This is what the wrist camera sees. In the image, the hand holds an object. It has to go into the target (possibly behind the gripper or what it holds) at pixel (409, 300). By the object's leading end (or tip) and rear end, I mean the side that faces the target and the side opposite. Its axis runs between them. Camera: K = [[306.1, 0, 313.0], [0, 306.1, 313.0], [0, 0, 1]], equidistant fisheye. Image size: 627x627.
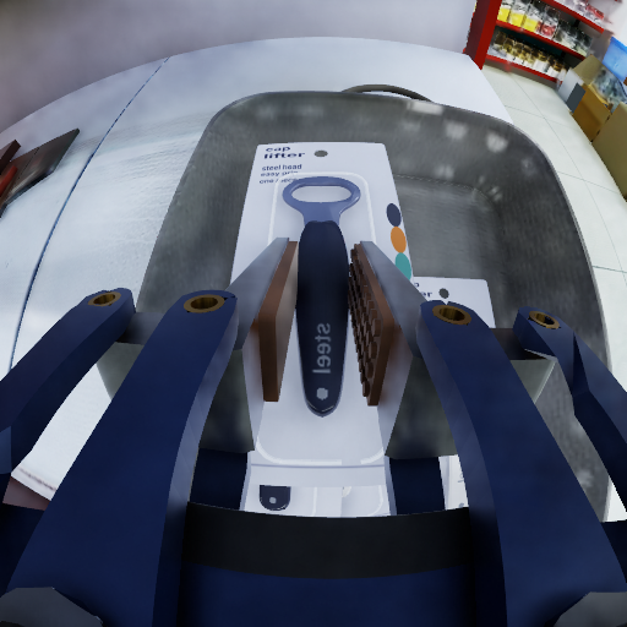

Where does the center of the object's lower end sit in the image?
(322, 261)

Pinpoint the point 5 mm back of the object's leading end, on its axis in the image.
(321, 254)

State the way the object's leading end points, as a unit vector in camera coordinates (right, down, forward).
[0.03, 0.41, 0.91]

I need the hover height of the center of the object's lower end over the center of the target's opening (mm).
7.6 mm

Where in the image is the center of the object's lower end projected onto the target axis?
(414, 292)

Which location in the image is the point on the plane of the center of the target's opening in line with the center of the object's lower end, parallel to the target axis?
(322, 270)

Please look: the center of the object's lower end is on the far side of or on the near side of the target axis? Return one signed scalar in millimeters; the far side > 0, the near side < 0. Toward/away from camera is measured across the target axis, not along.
+1.7

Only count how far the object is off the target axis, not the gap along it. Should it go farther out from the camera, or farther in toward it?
Farther in toward the camera, 1.7 mm.

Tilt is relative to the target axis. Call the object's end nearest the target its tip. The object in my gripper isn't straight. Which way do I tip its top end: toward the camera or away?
Toward the camera.

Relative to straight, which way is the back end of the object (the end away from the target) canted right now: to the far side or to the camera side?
Far side

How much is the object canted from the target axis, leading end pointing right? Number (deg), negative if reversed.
+1

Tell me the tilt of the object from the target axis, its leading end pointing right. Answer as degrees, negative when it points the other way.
+1

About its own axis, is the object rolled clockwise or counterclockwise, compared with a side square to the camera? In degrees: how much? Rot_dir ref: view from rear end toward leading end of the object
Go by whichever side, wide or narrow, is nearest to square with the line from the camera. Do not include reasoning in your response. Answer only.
0°
